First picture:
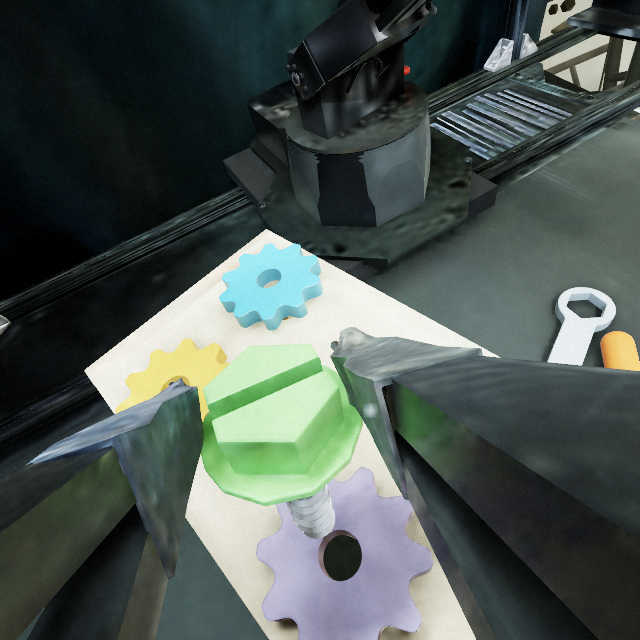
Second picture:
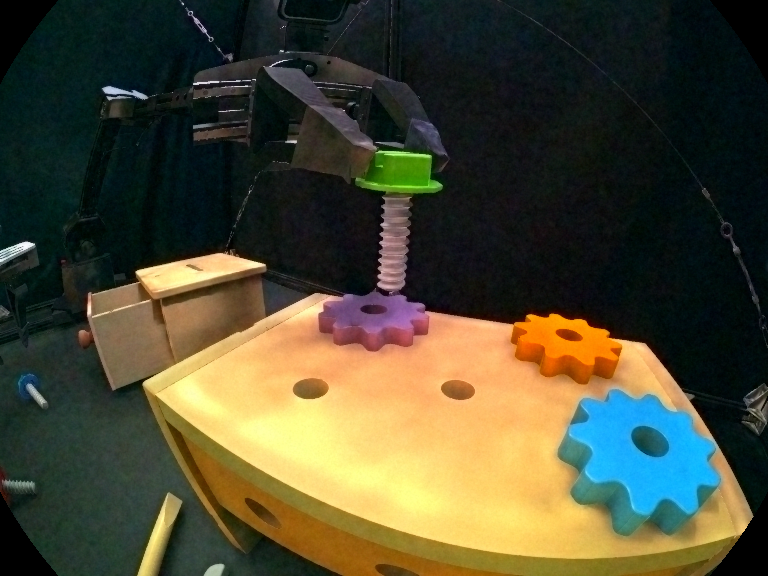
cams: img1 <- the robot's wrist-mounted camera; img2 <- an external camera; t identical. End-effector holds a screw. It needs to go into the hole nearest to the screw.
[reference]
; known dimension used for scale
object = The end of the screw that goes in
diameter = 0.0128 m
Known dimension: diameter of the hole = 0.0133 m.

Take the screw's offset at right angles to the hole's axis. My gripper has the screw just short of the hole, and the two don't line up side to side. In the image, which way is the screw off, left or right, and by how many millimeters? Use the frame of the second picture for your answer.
Right, 6.9 mm
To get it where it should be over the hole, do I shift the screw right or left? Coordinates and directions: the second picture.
left
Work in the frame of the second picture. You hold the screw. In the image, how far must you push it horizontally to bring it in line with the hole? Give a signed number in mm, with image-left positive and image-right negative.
+6.9 mm
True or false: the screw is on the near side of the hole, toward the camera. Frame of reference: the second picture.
True
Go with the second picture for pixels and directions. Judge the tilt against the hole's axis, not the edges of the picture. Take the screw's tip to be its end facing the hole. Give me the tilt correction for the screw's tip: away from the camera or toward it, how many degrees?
Toward the camera, 12°
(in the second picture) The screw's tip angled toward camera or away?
away
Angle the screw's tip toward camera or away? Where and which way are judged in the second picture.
toward
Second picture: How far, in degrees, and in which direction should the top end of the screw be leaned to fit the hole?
2° to the left
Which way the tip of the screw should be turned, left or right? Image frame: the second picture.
It should be turned to the right.
